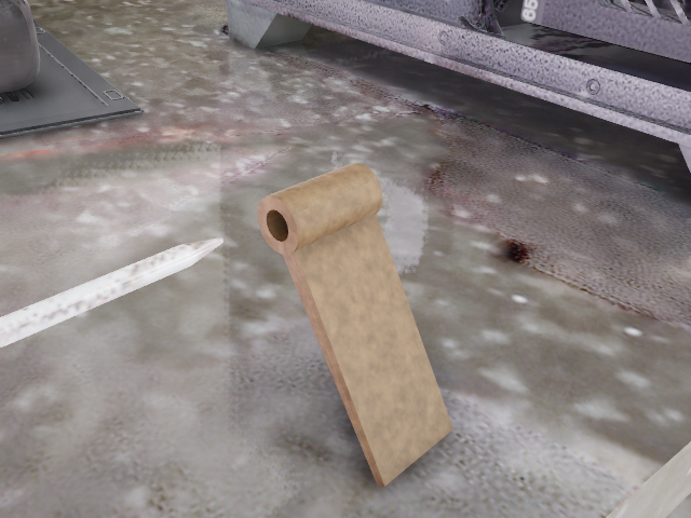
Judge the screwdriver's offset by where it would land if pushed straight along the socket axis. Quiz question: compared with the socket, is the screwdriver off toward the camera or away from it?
Away from it
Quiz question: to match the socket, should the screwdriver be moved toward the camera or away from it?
Toward it
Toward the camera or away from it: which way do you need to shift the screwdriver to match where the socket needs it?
Toward
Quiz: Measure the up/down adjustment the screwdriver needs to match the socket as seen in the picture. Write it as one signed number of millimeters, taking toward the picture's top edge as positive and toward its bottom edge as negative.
-1.7 mm
